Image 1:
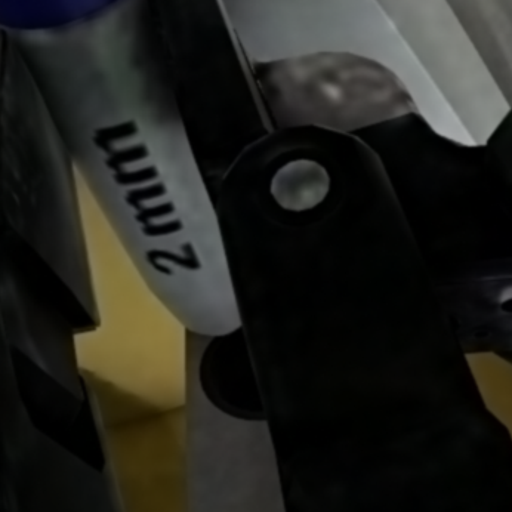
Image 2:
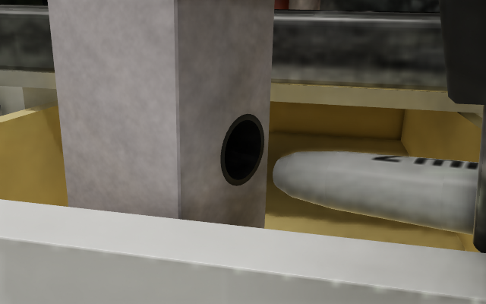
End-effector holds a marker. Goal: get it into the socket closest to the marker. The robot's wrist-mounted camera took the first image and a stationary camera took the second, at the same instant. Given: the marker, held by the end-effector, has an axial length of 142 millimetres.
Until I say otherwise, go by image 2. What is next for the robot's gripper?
Swing the marker's back end 6 degrees toward the bottom of the picture and 2 degrees away from the viewer, pivoting on its leading end. Shift the marker 4 mm toward the top of the picture and 8 mm toward the viewer. Then push it straight in.

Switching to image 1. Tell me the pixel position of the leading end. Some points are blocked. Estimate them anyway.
(220, 312)

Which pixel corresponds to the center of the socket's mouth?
(261, 365)

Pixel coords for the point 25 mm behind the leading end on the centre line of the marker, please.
(187, 248)

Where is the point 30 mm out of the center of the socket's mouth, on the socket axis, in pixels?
(229, 284)

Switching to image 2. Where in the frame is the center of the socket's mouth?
(243, 150)

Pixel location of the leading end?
(280, 172)

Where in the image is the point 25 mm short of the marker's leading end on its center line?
(351, 181)

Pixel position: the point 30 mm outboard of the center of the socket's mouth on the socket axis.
(326, 168)

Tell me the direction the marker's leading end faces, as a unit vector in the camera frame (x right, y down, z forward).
[-0.82, -0.09, 0.57]

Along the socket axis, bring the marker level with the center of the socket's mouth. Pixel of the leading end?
(252, 165)

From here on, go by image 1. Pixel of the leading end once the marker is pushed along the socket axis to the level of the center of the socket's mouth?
(232, 340)
